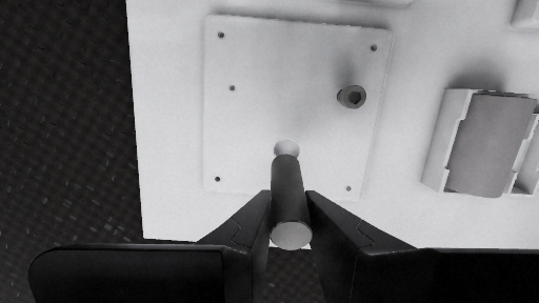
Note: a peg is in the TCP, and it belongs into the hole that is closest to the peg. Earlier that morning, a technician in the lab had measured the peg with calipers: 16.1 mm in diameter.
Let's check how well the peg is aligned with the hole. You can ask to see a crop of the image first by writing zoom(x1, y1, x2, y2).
zoom(190, 90, 360, 260)
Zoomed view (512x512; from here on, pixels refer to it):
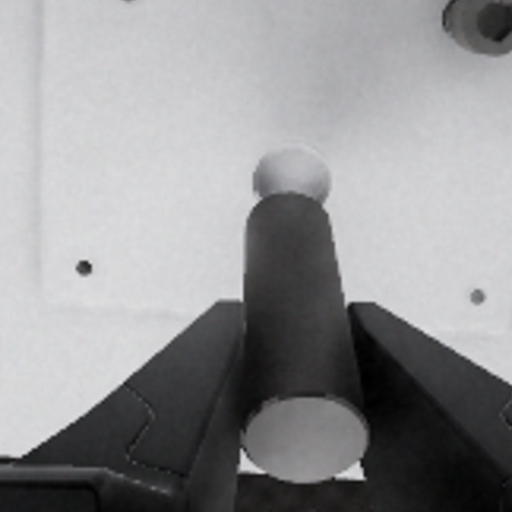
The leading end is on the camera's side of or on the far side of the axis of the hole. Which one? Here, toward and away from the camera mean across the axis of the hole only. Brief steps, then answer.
Leading end at [287, 228], hole at [292, 182]
Gap along the axis ≈ 24.5 mm
Pushed straight in, it lands at [280, 192]
Its miss has a component of 6.6 px away from the camera
Scale that way ≈ 4.39 px/mm
Offset = 6.6 / 4.39 = 1.5 mm
Answer: far side
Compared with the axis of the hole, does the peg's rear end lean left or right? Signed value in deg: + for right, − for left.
-4
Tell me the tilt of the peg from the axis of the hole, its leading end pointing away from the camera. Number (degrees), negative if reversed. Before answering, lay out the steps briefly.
If it were straight, the peg would be seen about 19° from end-on
It's seen about 32° from end-on
Its rear end leans 32 - 19 = 13° away from the camera, so its leading end points towards the camera
Answer: -13
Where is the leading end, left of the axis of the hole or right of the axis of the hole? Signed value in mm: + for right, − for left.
-3.1
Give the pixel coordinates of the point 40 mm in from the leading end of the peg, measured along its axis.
[300, 386]
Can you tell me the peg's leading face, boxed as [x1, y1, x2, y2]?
[244, 190, 330, 263]
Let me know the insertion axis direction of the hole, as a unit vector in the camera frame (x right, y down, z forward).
[0.00, -0.26, 0.97]
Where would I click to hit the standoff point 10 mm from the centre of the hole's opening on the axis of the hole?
[295, 195]
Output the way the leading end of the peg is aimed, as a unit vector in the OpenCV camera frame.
[0.02, -0.48, 0.88]
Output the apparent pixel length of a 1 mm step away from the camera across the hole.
4.4
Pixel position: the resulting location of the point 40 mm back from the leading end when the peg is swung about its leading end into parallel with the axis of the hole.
[308, 327]
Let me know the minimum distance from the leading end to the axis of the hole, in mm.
3.4 mm
